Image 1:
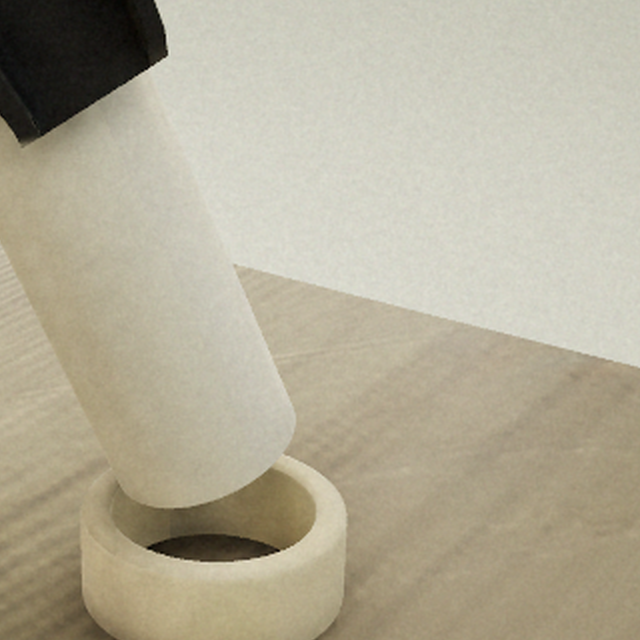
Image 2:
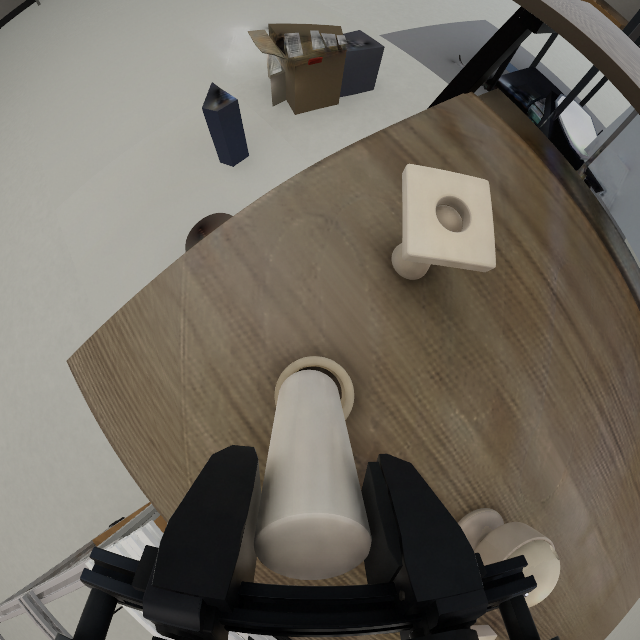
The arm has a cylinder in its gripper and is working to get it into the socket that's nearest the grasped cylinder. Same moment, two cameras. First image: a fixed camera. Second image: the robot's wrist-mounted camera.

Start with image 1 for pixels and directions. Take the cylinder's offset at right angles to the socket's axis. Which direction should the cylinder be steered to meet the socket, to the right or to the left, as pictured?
It should be steered to the right.

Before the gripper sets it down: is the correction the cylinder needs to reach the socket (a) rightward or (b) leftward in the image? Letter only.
a

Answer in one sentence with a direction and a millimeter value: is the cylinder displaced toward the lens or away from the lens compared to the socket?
It is displaced 3 mm away from the lens.

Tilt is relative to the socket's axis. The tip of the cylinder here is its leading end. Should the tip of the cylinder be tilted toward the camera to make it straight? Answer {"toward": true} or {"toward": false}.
{"toward": true}

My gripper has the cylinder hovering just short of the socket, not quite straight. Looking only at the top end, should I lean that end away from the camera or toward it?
Away from the camera.

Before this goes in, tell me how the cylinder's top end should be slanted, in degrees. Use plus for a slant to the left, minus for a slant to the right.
-21°

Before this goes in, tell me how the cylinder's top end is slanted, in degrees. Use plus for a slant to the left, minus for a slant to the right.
+21°

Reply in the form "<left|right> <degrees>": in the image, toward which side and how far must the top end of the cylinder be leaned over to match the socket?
right 21
